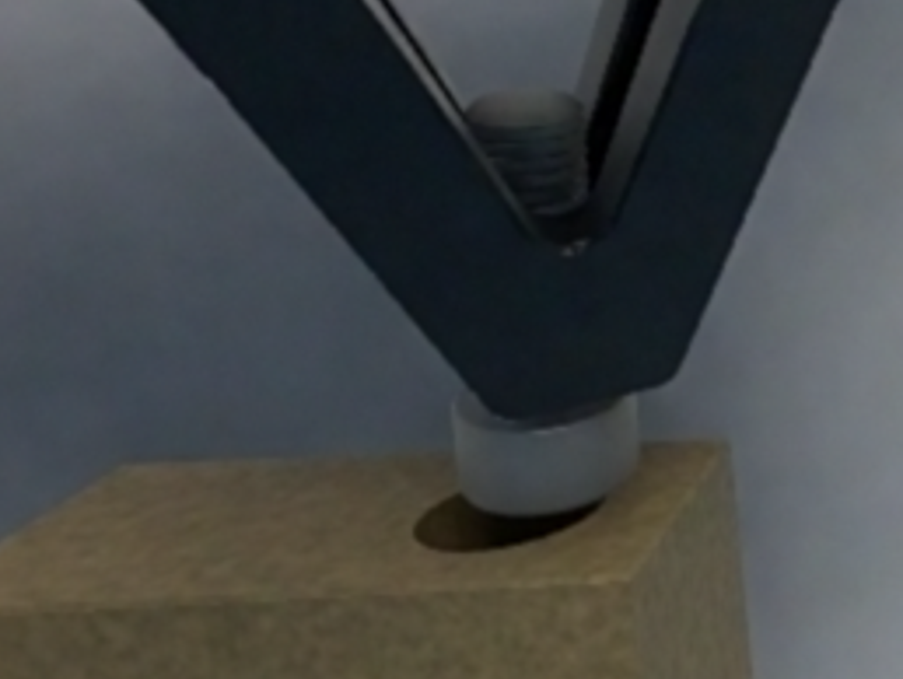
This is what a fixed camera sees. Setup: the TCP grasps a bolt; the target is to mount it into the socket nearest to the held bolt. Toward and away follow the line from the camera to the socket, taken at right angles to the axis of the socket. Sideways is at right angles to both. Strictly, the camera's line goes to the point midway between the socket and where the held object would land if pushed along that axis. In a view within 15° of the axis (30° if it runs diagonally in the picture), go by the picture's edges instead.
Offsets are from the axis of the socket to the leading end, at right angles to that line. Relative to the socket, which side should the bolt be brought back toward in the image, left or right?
Left
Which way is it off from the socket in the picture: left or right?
Right
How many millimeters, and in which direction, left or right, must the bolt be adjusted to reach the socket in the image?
3.0 mm, left
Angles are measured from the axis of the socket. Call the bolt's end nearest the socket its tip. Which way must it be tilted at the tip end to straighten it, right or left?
right
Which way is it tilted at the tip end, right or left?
left
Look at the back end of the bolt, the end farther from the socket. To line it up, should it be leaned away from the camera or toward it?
Away
